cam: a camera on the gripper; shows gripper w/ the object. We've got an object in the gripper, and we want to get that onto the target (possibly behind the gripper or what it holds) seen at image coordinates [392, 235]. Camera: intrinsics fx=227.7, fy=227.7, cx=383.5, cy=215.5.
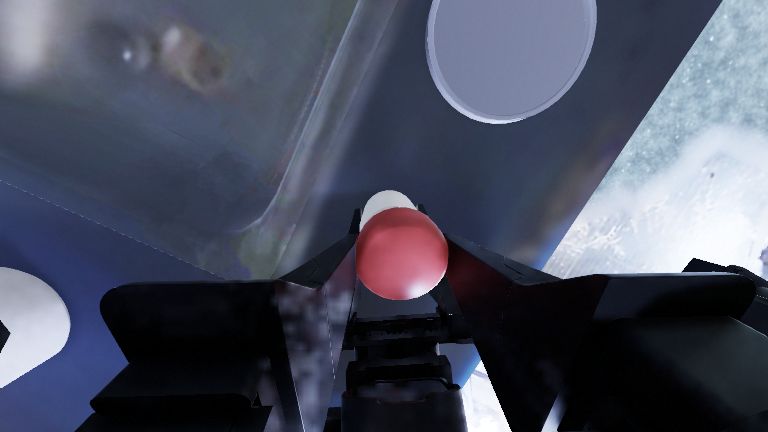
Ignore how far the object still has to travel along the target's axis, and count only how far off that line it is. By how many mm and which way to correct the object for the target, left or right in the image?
2 mm left
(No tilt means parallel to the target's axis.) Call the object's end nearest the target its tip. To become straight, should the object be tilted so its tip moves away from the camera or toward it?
It should be tilted so its tip moves away from the camera.
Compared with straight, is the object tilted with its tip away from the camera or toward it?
It's tilted with its tip toward the camera.
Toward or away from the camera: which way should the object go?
Toward the camera
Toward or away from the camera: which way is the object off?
Away from the camera
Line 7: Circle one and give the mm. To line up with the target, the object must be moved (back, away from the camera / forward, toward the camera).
Forward, toward the camera, 2 mm
